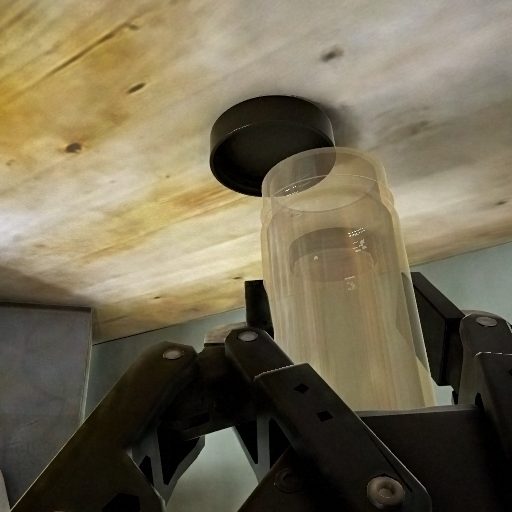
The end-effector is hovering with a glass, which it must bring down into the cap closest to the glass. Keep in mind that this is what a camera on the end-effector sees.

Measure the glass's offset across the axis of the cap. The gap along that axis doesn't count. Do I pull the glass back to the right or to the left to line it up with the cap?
left

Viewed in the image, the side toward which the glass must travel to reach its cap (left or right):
Left

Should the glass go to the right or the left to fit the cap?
It should go to the left.

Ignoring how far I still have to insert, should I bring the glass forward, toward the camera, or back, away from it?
I should bring it back.

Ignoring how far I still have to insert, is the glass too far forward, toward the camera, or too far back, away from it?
It's too far forward.

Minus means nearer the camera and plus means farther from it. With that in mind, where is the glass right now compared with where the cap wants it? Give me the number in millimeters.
-5 mm
